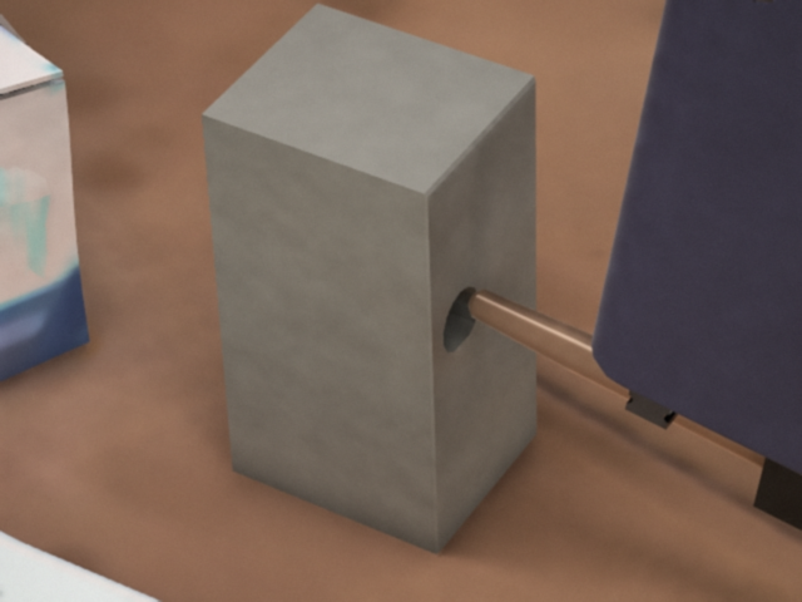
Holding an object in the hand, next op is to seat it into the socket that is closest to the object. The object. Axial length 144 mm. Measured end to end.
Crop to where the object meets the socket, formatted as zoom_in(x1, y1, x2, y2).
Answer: zoom_in(420, 180, 630, 390)
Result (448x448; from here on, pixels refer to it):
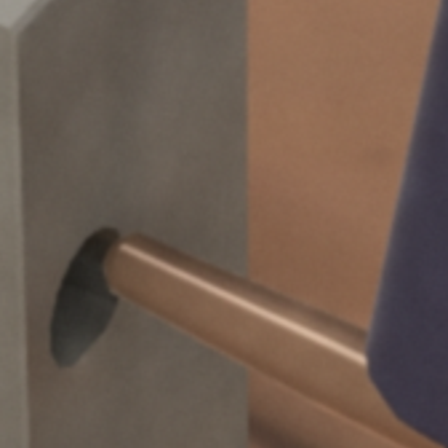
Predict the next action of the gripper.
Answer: Swing the object's rear end 5° up in the image and 6° closer to the camera, pivoting on its leading end. Shift the object 4.0 mm down in the image and 3.6 mm farther from the camera. Then guide it straight in.
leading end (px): [110, 255]
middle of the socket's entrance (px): [88, 296]
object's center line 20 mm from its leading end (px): [312, 353]
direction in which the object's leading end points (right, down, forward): [-0.86, -0.42, 0.30]
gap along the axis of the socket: 2.2 mm
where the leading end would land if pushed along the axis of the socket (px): [89, 247]
